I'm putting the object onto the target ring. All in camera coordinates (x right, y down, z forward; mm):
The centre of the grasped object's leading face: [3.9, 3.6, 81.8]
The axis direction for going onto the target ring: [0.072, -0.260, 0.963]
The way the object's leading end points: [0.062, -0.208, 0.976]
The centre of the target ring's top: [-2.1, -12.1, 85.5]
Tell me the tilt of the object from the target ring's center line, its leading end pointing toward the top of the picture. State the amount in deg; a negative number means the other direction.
-3
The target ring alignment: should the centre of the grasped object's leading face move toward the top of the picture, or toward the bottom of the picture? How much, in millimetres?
14.2 mm up
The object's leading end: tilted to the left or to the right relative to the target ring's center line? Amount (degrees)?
1° left
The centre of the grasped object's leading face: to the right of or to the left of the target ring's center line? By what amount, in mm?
6.6 mm right
